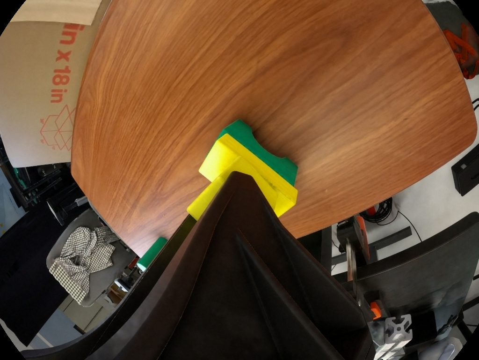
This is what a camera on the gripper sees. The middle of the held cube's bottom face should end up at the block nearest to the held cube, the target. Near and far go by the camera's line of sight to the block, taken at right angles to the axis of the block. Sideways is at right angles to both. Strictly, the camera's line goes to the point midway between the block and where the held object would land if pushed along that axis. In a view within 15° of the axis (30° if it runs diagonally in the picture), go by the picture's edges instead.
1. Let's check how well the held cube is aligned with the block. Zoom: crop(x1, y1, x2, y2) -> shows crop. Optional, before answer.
crop(160, 130, 330, 300)
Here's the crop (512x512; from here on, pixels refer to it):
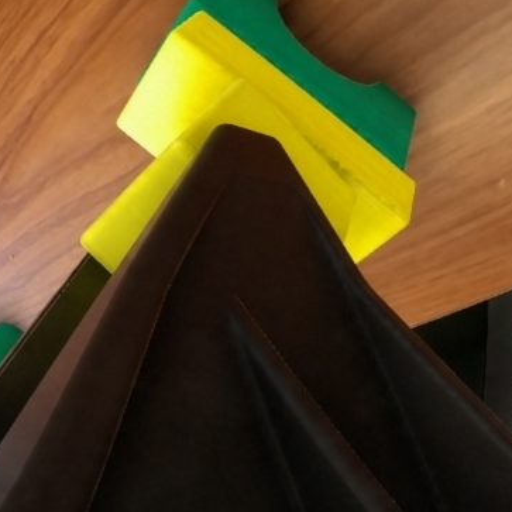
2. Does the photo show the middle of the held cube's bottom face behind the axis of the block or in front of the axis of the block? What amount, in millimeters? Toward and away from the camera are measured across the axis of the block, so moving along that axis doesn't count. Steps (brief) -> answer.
Leading end at [250, 180], block at [254, 172]
Gap along the axis ≈ 8.4 mm
Pushed straight on, it lands at [265, 157]
Its miss has a component of 18.5 px toward the viewer
Scale that way ≈ 3.94 px/mm
Offset = 18.5 / 3.94 = 4.7 mm
=> In front, 4.7 mm
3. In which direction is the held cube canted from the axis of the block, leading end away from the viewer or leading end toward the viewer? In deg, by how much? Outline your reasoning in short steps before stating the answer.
If it were straight, the held cube would be seen about 39° from end-on
It's seen about 34° from end-on
Its back end leans 39 - 34 = 5° toward the viewer, so its leading end points away from the viewer
=> Away, 5°
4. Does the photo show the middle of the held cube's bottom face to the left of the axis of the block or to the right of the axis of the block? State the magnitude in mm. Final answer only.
Right, 0.2 mm
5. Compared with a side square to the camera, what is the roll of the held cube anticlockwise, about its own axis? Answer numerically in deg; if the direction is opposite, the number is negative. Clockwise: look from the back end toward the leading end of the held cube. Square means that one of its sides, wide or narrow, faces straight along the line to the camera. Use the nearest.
-15
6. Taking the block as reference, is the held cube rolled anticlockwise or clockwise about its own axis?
Clockwise
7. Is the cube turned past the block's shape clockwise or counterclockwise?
clockwise
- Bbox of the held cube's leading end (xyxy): [151, 73, 361, 269]
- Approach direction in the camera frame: [0.35, -0.50, 0.79]
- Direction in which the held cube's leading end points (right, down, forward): [0.32, -0.42, 0.85]
